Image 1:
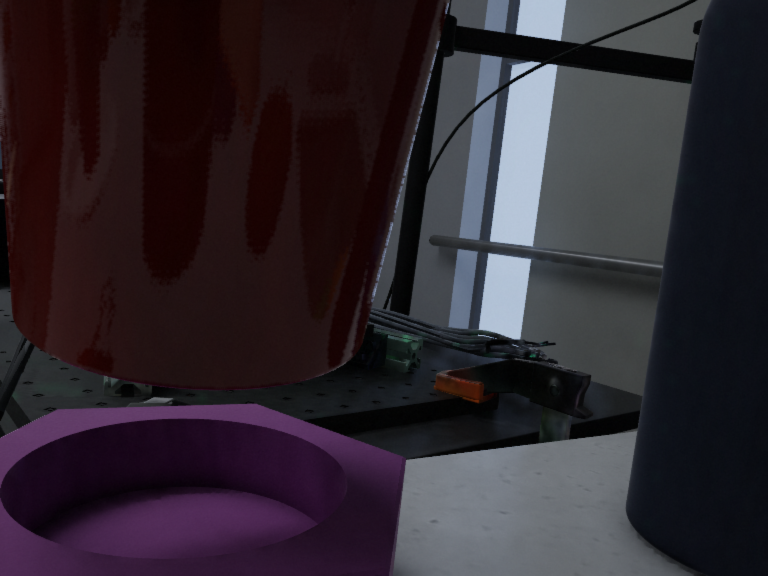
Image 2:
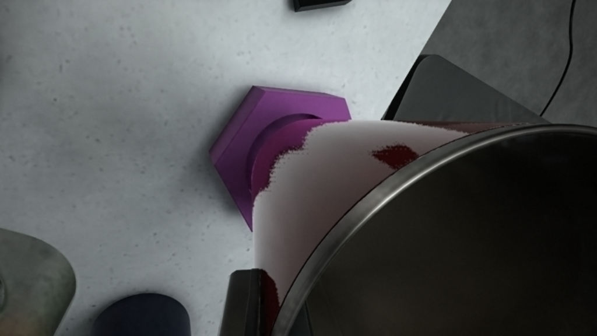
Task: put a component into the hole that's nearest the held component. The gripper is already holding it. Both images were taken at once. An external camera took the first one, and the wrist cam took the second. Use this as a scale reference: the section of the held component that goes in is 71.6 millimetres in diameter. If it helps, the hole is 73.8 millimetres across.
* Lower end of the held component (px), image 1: [200, 316]
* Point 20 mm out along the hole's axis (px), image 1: [193, 387]
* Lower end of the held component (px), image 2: [311, 178]
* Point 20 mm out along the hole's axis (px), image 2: [308, 176]
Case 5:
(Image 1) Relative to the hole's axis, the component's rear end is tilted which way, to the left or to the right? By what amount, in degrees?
1° right
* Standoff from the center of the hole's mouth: 37.8 mm
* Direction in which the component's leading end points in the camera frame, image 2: [-0.21, -0.21, 0.95]
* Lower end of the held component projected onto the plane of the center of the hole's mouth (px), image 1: [187, 487]
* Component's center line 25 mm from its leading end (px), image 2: [323, 190]
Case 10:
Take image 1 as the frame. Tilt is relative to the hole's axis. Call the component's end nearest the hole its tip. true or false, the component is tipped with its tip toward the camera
false
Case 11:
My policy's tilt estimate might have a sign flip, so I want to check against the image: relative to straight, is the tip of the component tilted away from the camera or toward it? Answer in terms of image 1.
The tip is tilted away from the camera.
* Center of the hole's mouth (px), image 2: [297, 166]
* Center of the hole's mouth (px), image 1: [186, 471]
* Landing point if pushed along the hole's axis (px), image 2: [289, 159]
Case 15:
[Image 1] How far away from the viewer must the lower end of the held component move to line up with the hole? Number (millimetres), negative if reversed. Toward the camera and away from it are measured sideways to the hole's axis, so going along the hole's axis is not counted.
8.2
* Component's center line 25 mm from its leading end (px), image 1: [212, 200]
